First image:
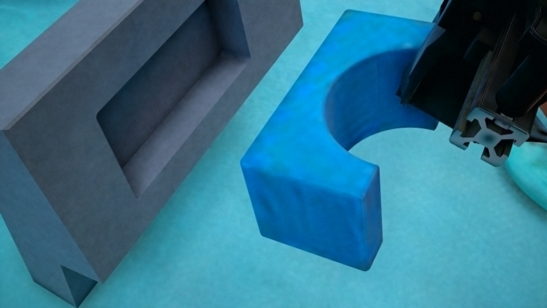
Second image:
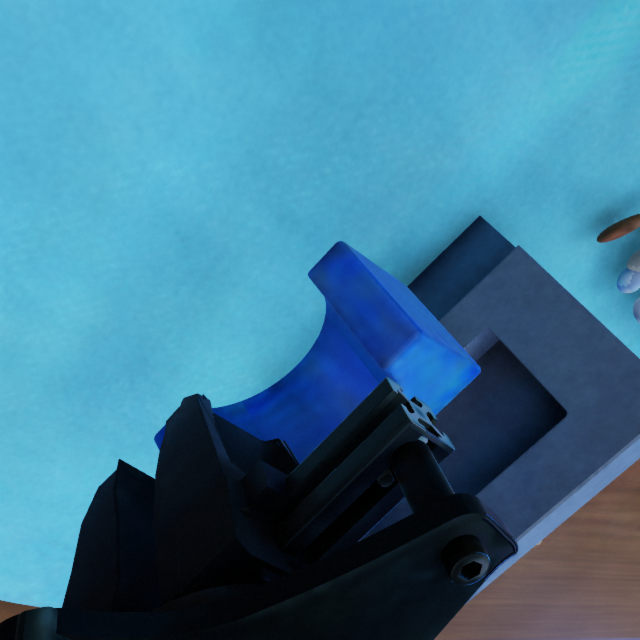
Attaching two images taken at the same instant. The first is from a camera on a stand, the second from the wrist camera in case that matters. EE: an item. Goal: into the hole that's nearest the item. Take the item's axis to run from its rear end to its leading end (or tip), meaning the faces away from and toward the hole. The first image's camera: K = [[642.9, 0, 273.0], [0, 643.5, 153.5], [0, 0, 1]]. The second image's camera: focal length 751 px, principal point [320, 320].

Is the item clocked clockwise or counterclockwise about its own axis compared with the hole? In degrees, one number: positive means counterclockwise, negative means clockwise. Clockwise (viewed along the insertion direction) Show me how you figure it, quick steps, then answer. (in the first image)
Across its leading end, its midline runs from [248, 201] to [349, 48]
Matched to the hole, that would run from [248, 200] to [349, 50]
So it's rolled about 1° counterclockwise
Final answer: 1

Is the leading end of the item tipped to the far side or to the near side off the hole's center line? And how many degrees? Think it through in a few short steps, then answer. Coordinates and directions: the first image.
If it were straight, the item would be seen about 66° from end-on
It's seen about 67° from end-on
Its rear end leans 67 - 66 = 1° to the far side, so its leading end points to the near side
Final answer: 1 deg to the near side

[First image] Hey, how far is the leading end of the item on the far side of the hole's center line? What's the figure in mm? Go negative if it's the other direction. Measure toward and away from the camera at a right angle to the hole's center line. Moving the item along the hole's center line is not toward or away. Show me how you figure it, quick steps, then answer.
The first image: leading end at [303, 118], hole at [185, 83]
The second image: leading end at [350, 416], hole at [436, 448]
Let g be the gap along the axis, d the offset away from the first image's camera, and s the offset downward in the first image
s ≈ 1.2 mm
In the first image it looks 31.8 mm out along the axis: 0.82 g + 0.57 d = 31.8
In the second image it looks 20.5 mm out along the axis: 0.41 g + 0.89 d + 0.19 s = 20.5
Solving: g = 33.8 mm, d = 7.2 mm
Final answer: 7.2

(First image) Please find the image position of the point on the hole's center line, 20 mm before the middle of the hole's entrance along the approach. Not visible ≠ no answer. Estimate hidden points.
[247, 98]

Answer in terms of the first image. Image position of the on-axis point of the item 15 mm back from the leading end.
[356, 132]

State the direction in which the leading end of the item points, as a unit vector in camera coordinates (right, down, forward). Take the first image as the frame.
[-0.87, -0.26, 0.42]

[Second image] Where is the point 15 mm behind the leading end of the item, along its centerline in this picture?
[314, 403]

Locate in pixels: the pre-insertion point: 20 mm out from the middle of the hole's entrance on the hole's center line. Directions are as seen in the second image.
[403, 436]

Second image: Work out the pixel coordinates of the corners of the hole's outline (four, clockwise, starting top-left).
[323, 478], [487, 326], [569, 413], [384, 574]

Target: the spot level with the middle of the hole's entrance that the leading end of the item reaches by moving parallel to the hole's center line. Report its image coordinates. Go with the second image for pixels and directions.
[412, 440]

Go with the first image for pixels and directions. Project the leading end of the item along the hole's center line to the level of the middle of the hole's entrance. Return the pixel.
[198, 90]
